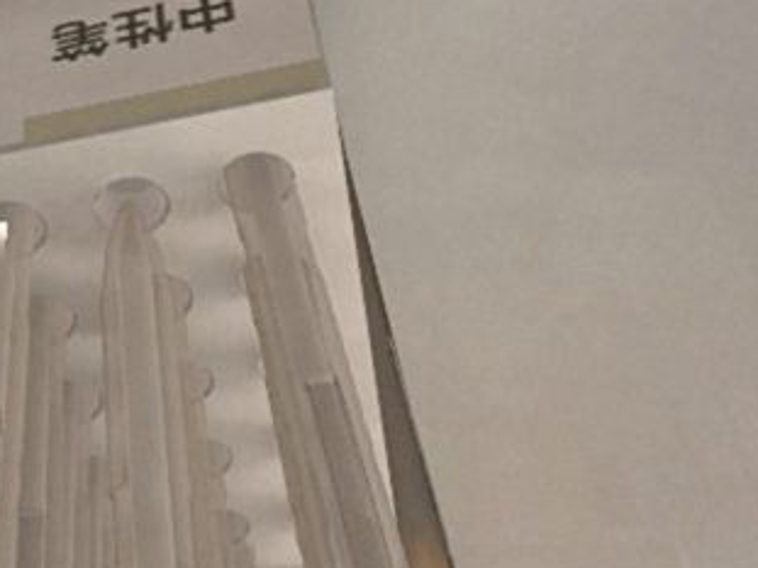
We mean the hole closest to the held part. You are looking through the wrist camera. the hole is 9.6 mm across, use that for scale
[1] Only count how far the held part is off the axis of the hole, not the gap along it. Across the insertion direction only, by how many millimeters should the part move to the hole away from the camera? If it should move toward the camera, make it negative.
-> +3 mm
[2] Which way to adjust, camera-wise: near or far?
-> Far.
